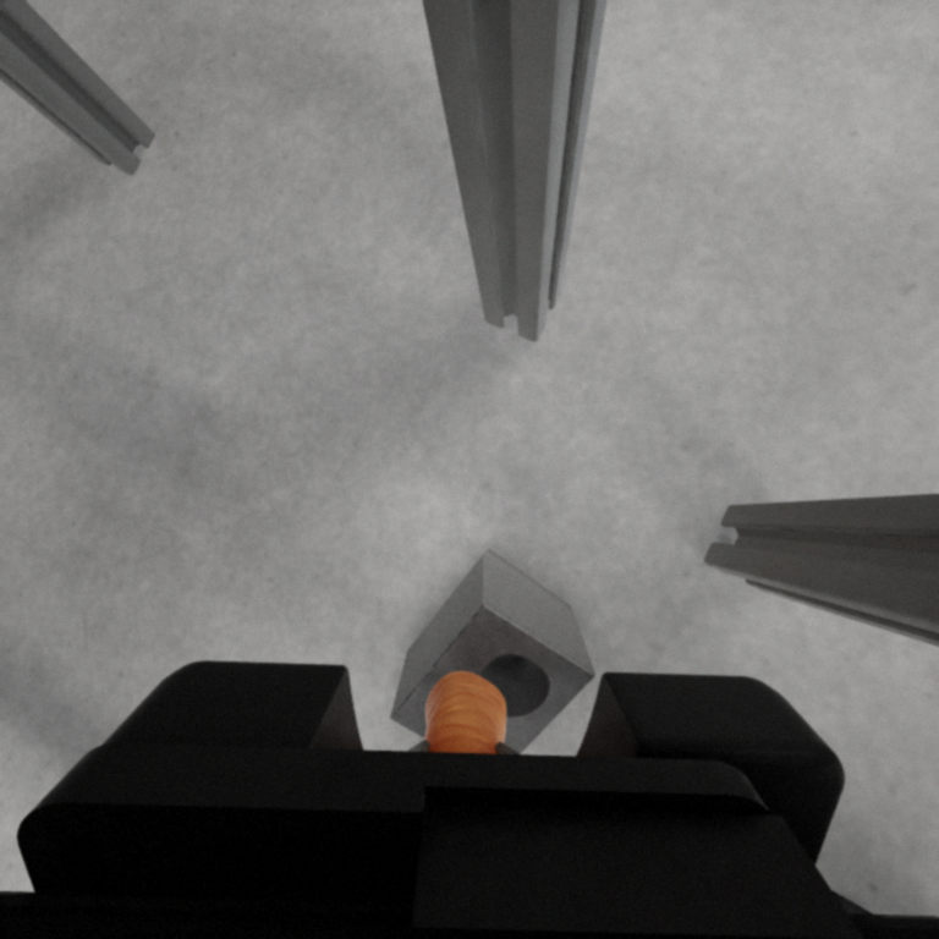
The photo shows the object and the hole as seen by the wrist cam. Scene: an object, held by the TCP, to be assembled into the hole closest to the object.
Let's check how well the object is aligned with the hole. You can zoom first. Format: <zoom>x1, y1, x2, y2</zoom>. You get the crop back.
<zoom>340, 550, 610, 820</zoom>
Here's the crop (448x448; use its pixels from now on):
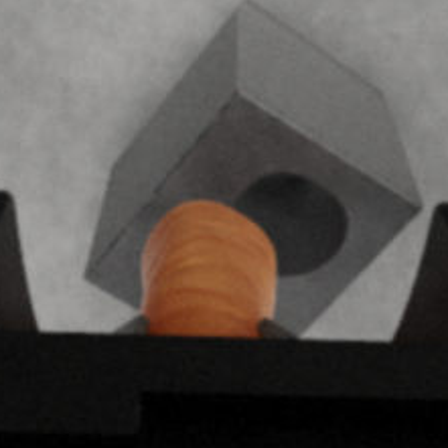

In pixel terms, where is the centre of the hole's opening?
(284, 226)

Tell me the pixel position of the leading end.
(206, 257)

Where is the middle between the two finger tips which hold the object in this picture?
(197, 337)

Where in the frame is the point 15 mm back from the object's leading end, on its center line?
(203, 309)

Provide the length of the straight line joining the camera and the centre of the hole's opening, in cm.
20.9 cm

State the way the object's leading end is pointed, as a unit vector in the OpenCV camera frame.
[0.02, -0.18, 0.98]

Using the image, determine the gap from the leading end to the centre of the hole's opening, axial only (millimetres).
21.3

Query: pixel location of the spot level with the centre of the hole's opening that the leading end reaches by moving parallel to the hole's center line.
(210, 192)

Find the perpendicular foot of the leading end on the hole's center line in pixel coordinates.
(289, 294)

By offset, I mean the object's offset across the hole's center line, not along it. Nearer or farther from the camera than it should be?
nearer

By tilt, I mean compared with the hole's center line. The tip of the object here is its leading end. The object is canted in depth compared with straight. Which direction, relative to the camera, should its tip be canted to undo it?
Toward the camera

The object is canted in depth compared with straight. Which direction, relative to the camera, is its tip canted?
Away from the camera

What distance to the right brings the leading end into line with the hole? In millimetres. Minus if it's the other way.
19.5

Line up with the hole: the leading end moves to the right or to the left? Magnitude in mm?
19.5 mm right
